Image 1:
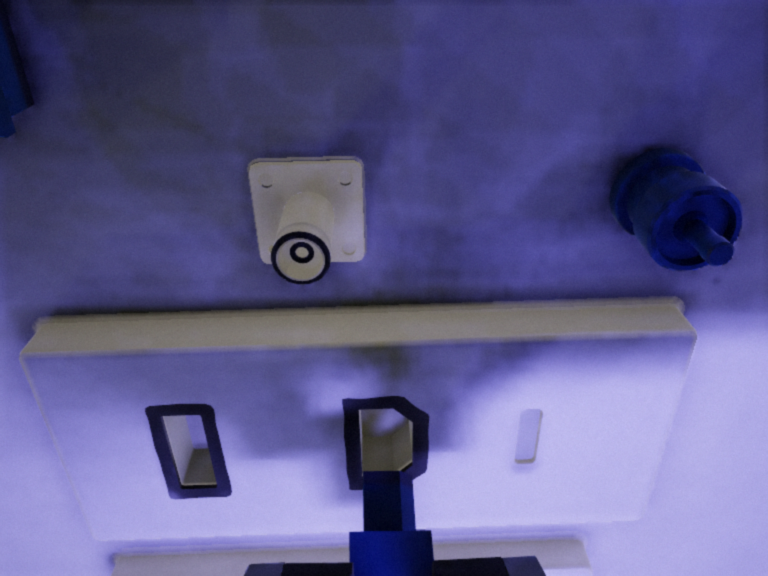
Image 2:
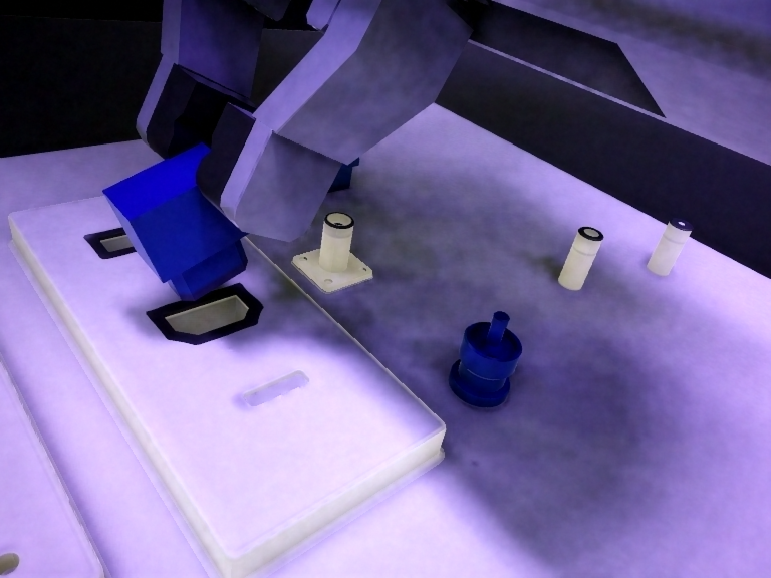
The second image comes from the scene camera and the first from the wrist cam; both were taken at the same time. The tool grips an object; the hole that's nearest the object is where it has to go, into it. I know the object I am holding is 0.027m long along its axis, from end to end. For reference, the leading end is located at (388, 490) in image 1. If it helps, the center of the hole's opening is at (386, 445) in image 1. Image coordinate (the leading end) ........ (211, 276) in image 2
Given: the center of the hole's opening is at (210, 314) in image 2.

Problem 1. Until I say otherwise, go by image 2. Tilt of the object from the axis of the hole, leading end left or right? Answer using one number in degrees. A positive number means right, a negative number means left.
17
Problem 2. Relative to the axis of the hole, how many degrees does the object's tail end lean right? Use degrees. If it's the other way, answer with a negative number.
-17
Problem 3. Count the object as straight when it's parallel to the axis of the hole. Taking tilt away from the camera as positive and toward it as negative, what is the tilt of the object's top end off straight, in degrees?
-9°
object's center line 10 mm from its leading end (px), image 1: (390, 549)
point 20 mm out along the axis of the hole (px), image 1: (390, 536)
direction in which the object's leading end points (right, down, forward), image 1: [-0.03, -0.77, 0.64]
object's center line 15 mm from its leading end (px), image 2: (188, 225)
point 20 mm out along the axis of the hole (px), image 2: (210, 240)
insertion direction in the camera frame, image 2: [-0.17, 0.80, 0.58]
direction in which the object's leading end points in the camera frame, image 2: [0.09, 0.66, 0.74]
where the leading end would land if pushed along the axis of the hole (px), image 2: (211, 314)
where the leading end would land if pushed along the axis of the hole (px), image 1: (386, 444)
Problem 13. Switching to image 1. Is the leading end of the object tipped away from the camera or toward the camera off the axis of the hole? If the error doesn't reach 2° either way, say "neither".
toward
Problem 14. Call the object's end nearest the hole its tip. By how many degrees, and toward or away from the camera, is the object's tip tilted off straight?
19 degrees, toward the camera.
